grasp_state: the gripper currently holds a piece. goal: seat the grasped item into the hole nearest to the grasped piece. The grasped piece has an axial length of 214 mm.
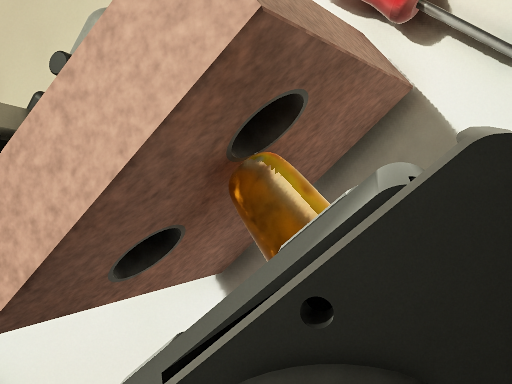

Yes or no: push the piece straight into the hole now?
No. Swing the piece's rear end 9° nearer to the camera, pivoting on its leading end. Move the piece 12 mm to the right and 6 mm nearer to the camera. Then push it straight in.
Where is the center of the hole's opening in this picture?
(267, 126)
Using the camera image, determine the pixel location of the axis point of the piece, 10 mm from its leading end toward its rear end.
(265, 189)
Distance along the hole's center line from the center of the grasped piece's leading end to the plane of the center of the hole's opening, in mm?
2 mm
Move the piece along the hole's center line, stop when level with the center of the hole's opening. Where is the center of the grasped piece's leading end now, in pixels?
(241, 158)
